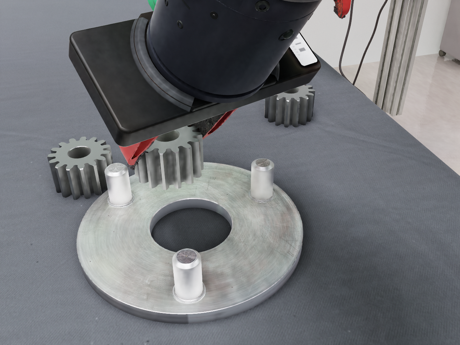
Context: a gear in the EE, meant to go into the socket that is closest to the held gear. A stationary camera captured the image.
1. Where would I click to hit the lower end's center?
x=169, y=170

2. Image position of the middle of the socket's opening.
x=191, y=223

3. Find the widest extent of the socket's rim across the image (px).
81

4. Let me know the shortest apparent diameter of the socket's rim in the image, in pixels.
54

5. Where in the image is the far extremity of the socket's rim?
x=188, y=198

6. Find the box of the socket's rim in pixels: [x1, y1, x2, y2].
[150, 198, 231, 252]

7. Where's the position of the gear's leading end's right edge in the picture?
x=203, y=167

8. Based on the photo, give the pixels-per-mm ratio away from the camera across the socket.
1.1

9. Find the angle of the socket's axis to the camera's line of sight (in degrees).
49

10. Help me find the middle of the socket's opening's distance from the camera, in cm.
30.6 cm

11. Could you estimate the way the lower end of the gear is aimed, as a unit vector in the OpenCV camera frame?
[0.00, 0.83, 0.56]

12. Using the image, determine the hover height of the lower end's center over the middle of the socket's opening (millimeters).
25.8

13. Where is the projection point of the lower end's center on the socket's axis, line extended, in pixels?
x=188, y=190

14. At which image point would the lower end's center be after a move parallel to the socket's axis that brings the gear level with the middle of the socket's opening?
x=172, y=202

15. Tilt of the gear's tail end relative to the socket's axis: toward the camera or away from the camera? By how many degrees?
1° away

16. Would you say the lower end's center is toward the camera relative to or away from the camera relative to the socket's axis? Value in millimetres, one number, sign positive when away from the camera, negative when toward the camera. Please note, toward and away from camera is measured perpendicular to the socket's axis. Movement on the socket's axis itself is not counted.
22.4

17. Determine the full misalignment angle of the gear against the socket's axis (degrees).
1
